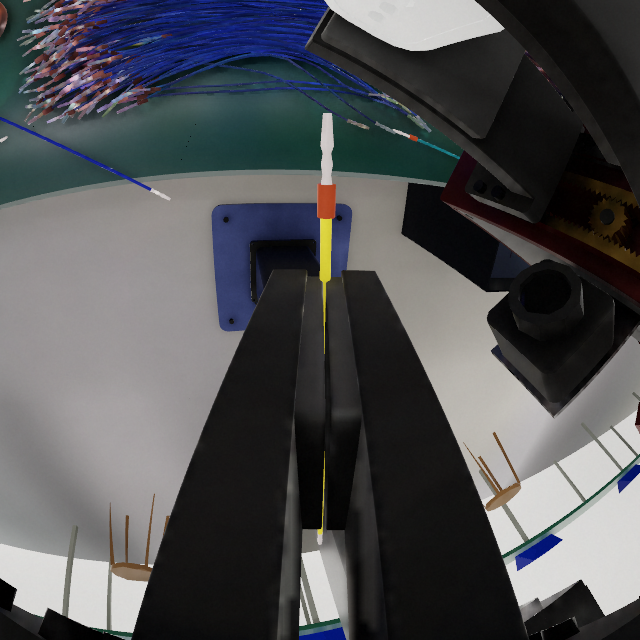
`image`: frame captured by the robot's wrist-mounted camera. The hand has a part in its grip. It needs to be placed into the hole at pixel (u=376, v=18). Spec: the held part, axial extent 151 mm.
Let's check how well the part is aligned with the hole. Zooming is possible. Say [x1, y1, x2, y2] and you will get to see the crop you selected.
[60, 0, 430, 370]
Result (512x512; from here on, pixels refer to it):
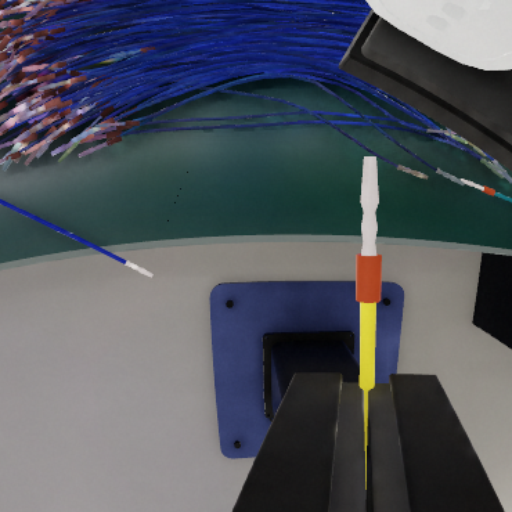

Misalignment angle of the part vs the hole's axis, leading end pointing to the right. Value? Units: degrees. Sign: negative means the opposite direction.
-25

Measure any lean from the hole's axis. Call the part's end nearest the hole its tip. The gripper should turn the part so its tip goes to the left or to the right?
So the tip goes to the right.

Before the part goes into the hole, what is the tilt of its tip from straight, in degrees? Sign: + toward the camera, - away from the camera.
+5°

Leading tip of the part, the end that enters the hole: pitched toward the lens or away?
Toward the lens

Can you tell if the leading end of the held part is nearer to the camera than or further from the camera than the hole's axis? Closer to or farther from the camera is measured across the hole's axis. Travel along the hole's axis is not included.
Further

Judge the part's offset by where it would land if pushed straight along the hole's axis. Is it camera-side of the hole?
No.

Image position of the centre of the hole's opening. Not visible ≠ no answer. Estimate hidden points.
[437, 25]

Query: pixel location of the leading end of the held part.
[370, 156]

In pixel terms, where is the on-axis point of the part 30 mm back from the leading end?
[366, 391]

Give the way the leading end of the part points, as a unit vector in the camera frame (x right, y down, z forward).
[0.01, -0.86, -0.51]

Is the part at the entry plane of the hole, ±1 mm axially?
No

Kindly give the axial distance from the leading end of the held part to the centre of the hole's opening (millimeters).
16.2 mm

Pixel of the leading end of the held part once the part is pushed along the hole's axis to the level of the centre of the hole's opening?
[430, 49]

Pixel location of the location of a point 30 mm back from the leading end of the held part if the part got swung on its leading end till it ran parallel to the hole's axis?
[266, 378]

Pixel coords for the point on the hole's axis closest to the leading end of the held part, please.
[370, 143]
